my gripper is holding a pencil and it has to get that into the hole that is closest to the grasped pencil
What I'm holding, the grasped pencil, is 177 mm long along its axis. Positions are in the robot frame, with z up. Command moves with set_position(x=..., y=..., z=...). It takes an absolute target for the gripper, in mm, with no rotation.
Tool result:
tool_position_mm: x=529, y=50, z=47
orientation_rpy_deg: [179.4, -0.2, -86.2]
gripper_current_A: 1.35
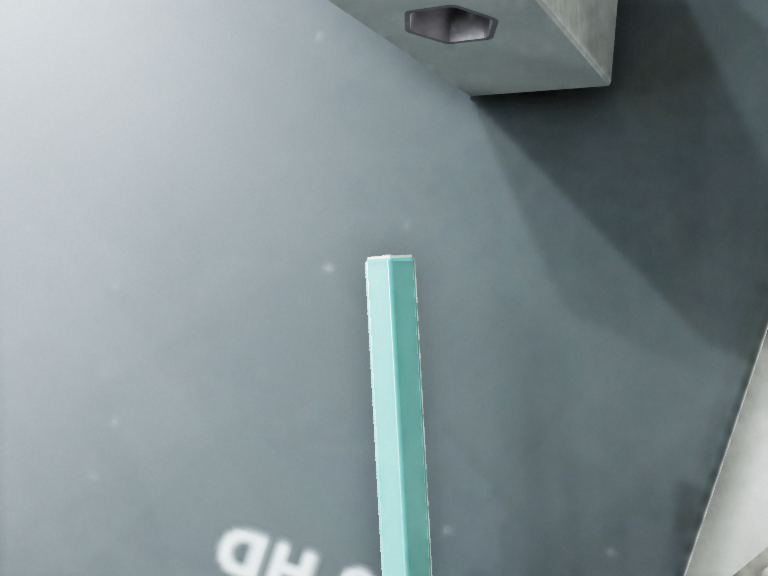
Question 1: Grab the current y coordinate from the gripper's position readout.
50 mm
